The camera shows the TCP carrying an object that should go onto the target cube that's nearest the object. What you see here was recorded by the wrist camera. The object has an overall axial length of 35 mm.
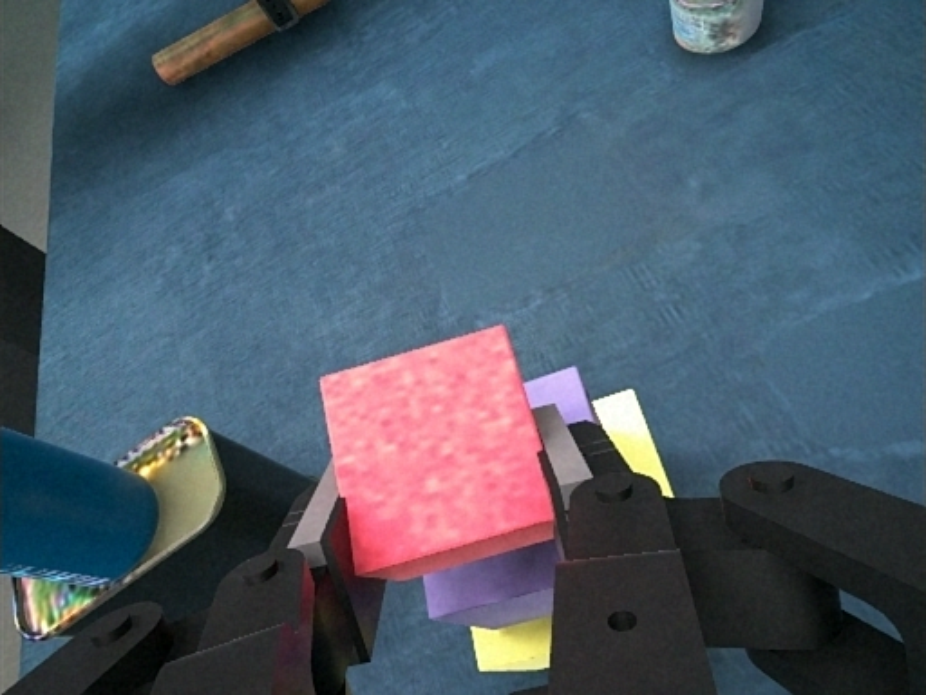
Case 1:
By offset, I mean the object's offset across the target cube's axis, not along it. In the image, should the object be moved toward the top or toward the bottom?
Top

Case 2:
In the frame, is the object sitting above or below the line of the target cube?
Below

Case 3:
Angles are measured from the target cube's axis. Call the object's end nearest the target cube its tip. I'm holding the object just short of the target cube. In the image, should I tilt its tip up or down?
Down

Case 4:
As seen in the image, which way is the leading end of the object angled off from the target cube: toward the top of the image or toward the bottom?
top

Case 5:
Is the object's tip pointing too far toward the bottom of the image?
No

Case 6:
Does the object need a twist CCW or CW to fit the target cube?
It needs a 1.7° twist CW.

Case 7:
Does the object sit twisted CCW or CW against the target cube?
It sits twisted 1.7° CCW.

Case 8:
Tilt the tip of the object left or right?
Right

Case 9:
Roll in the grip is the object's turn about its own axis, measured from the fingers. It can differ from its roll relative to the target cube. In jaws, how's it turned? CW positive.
-2.9°

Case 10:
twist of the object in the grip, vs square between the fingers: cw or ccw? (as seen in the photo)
ccw

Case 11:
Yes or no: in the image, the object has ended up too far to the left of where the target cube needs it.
Yes

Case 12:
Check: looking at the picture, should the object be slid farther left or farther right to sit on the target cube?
Farther right
